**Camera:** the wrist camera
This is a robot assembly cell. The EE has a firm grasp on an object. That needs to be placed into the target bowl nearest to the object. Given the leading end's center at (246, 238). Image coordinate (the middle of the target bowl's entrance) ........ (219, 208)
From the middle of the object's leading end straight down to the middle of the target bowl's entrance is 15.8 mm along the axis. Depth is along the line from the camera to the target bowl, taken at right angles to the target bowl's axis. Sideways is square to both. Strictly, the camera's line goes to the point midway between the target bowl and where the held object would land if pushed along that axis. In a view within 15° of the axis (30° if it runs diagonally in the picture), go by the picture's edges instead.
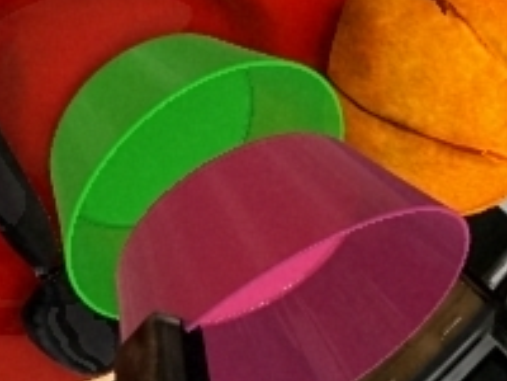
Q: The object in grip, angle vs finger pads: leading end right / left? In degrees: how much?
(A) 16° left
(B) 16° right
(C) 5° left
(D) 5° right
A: A
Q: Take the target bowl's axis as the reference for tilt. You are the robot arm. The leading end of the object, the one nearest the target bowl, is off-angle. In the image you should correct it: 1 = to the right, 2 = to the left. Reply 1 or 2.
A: 2
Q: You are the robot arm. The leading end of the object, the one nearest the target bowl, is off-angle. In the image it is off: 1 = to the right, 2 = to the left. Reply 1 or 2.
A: 1
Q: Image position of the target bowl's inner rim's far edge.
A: (268, 262)
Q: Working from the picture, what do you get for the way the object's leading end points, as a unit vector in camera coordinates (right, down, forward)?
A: [-0.32, -0.58, 0.75]
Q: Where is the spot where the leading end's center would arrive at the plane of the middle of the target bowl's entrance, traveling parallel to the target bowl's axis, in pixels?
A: (221, 211)
